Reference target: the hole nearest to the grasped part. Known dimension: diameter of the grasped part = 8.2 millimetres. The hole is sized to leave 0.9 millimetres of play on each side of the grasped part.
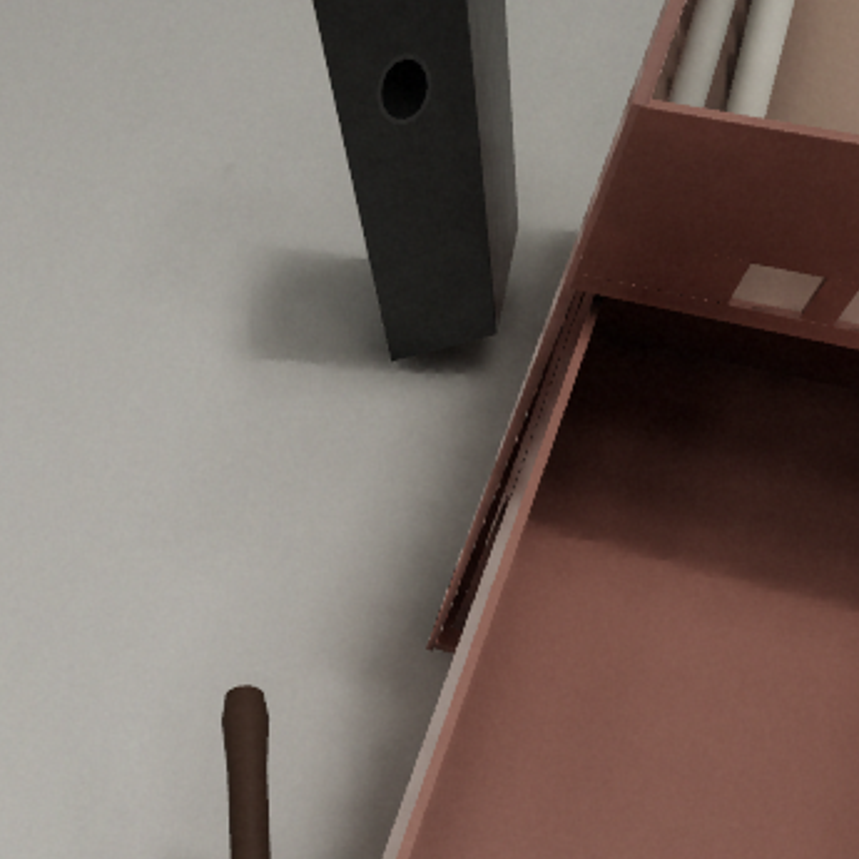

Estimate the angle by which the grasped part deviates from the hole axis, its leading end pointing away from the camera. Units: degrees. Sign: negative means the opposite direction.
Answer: -0.8
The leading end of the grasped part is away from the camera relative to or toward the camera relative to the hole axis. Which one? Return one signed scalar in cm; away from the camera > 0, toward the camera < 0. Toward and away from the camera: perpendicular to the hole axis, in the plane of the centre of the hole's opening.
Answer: -0.16
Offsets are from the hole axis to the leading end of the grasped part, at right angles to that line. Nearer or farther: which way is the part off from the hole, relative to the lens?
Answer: Nearer
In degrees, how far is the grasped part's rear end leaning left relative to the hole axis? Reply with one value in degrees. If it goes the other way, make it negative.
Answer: -15.4
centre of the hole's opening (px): (404, 90)
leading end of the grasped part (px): (244, 695)
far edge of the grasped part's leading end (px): (241, 705)
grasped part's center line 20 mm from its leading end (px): (248, 803)
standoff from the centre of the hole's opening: 15.74 cm
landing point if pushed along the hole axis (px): (405, 80)
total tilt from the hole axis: 15.4°
